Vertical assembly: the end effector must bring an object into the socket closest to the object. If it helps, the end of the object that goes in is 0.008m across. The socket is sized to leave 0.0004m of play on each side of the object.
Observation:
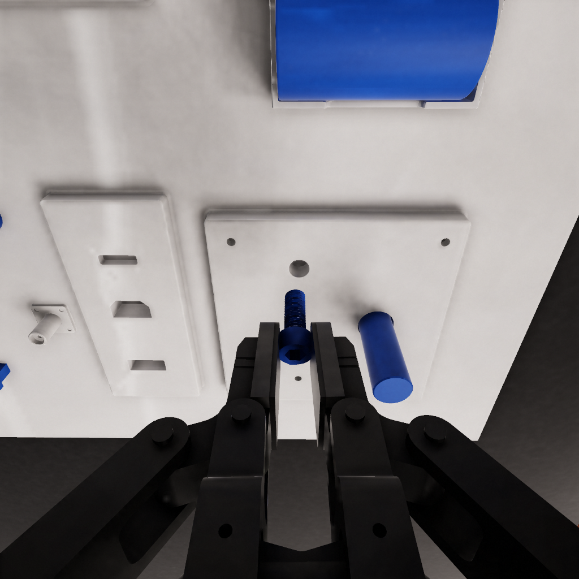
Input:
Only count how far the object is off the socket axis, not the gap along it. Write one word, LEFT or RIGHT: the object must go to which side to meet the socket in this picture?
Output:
RIGHT
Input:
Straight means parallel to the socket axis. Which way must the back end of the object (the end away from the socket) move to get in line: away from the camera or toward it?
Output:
Toward it
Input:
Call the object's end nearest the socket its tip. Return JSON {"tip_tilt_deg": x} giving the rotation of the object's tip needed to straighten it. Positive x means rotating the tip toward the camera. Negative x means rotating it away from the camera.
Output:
{"tip_tilt_deg": -11}
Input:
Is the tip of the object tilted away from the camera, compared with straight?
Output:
No
